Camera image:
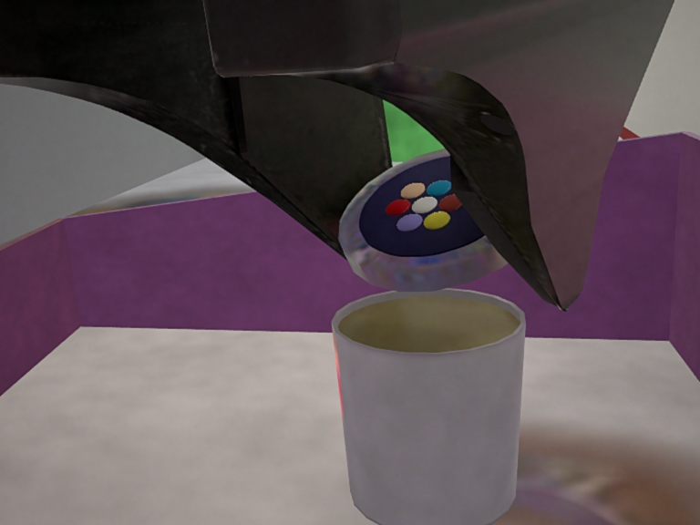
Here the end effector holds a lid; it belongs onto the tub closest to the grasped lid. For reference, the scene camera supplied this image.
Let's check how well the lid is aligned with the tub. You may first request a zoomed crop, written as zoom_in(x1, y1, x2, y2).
zoom_in(250, 50, 600, 400)
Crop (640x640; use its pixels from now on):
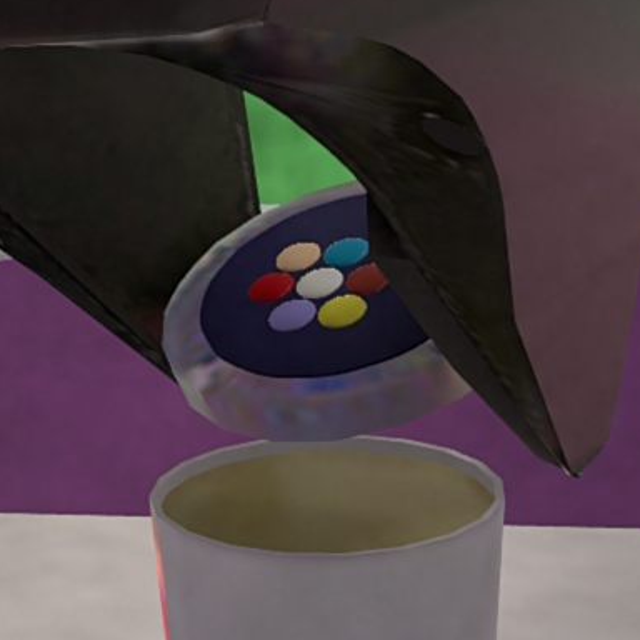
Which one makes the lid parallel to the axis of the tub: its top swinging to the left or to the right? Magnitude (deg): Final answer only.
Right, 14°
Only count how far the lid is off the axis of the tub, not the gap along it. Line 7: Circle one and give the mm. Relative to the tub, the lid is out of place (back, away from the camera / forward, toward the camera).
Back, away from the camera, 7.5 mm
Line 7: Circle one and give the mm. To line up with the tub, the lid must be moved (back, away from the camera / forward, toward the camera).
Forward, toward the camera, 7.5 mm
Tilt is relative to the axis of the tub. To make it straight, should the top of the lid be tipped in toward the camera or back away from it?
It should be tipped 23 degrees back away from the camera.
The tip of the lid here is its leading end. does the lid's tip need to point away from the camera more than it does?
no
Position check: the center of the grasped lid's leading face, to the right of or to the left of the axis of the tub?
Right
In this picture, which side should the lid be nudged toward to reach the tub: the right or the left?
It should be nudged toward the left.
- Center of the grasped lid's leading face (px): [354, 313]
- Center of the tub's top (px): [325, 488]
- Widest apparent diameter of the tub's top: 228 px
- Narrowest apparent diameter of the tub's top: 77 px
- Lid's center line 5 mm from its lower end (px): [344, 281]
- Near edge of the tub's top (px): [325, 530]
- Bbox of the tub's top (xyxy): [212, 452, 440, 529]
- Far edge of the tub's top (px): [325, 452]
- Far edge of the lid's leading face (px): [333, 216]
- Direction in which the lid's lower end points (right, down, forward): [0.32, 0.75, 0.57]
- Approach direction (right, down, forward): [0.05, 0.96, 0.27]
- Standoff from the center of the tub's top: 20.6 mm
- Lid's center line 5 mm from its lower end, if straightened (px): [353, 273]
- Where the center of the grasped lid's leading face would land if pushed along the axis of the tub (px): [357, 468]
